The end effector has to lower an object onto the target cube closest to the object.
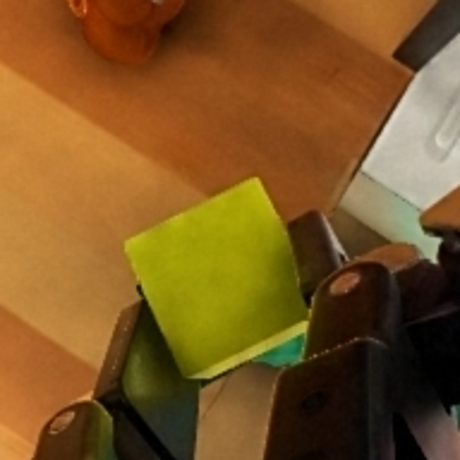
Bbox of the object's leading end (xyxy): [155, 211, 324, 379]
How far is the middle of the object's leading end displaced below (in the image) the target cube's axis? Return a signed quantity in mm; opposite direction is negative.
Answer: -4.2
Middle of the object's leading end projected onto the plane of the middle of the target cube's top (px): [237, 292]
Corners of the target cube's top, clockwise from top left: [133, 286], [240, 225], [302, 331], [196, 392]
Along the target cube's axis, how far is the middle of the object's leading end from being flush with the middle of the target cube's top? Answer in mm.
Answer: Hard to tell when looking along the axis: probably 0 to 17 mm. A look from the side would settle it.
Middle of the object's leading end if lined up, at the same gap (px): [218, 312]
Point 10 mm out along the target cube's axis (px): [217, 314]
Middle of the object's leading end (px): [238, 294]
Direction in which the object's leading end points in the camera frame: [0.08, 0.29, 0.95]
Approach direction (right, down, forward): [-0.05, 0.09, 0.99]
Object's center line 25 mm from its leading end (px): [223, 279]
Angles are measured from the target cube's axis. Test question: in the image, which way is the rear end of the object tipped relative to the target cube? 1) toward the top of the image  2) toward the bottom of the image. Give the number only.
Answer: 1
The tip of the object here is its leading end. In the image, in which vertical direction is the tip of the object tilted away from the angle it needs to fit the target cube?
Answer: Down
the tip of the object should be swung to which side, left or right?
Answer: left
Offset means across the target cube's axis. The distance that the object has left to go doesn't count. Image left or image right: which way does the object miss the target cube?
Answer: Image right
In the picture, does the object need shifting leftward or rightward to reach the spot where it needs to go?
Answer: It needs shifting leftward.
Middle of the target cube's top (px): [218, 309]
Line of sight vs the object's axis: 9°
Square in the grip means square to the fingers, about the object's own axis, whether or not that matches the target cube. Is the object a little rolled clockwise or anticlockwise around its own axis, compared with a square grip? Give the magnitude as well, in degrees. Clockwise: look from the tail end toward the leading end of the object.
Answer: 0°
